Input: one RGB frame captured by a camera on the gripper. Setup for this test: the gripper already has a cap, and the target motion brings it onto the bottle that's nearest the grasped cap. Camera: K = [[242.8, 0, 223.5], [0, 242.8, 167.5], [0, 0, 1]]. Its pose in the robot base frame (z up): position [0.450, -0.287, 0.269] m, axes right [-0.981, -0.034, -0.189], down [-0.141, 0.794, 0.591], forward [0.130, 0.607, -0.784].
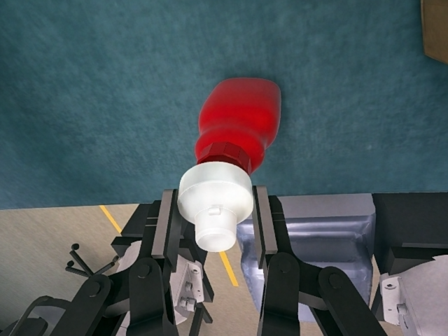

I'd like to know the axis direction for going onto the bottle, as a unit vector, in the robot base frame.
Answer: [0.00, 0.00, -1.00]

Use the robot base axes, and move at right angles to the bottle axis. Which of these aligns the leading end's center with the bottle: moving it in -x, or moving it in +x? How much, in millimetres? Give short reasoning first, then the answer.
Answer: Move right ≈ 1.3 mm, along [-0.98, 0.21, 0.00]
Move away from the camera ≈ 2.7 mm, along [0.21, 0.98, 0.00]
x: 1.3 × -0.98 + 2.7 × 0.21 = -0.7 mm
Answer: -x, 0.7 mm

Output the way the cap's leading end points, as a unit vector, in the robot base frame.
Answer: [0.21, -0.12, -0.97]

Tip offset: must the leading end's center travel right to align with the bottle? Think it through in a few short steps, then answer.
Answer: Leading end at [215, 187], bottle at [221, 176]
Gap along the axis ≈ 14.2 mm
Pushed straight on, it lands at [220, 172]
Its miss has a component of 2.0 px left
Scale that way ≈ 1.58 px/mm
Offset = 2.0 / 1.58 = 1.3 mm
Answer: Yes

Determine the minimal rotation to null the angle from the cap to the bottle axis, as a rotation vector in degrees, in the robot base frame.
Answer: [7, 12, 0]

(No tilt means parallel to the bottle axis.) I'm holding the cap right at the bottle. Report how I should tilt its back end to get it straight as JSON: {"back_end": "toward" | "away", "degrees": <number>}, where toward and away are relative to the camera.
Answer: {"back_end": "toward", "degrees": 4}

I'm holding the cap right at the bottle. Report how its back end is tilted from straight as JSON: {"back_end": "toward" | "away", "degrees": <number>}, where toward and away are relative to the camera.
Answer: {"back_end": "away", "degrees": 4}

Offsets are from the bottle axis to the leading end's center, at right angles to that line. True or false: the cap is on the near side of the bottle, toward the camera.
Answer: True

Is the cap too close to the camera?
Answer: Yes.

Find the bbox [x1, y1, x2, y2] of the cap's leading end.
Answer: [179, 161, 251, 208]

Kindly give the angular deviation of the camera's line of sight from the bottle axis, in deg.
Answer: 40°

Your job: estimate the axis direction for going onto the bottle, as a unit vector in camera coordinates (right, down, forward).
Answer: [0.19, -0.59, 0.78]

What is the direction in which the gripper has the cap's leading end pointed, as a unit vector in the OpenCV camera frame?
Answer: [-0.02, -0.70, 0.72]

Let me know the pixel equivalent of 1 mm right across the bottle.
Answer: 1.6

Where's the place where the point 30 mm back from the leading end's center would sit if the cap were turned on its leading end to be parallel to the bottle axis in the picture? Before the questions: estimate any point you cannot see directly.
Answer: [202, 227]
